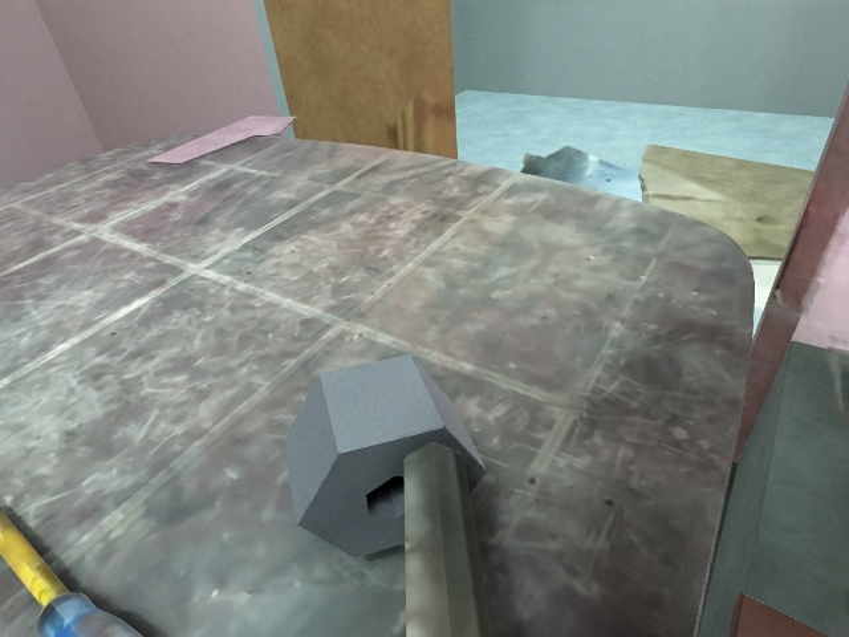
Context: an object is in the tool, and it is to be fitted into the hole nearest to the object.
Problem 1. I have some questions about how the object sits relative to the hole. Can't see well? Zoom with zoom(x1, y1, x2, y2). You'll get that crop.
zoom(230, 270, 560, 600)
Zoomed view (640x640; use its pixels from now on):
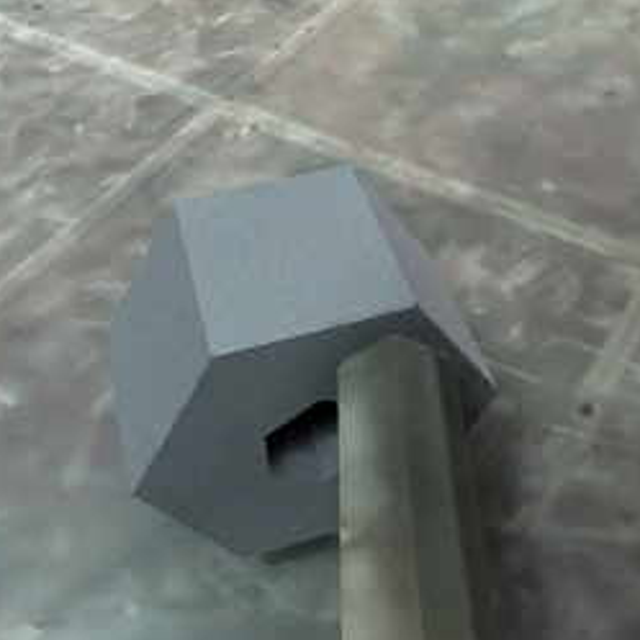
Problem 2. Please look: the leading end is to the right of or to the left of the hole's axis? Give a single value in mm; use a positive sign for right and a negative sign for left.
15
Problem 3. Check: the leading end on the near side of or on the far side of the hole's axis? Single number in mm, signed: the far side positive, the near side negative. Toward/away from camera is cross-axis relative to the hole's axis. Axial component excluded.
-14
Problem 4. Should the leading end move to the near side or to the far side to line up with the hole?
far side
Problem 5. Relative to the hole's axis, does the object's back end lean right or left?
left
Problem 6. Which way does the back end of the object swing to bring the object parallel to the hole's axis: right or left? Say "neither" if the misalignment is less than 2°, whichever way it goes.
right
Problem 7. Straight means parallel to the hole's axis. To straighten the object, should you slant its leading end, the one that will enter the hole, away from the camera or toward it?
toward
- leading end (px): (395, 378)
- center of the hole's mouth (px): (323, 441)
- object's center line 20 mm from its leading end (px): (403, 471)
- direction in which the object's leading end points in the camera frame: [-0.05, -0.46, 0.88]
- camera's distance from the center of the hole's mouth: 19.3 cm
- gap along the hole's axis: 3 mm
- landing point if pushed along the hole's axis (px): (389, 364)
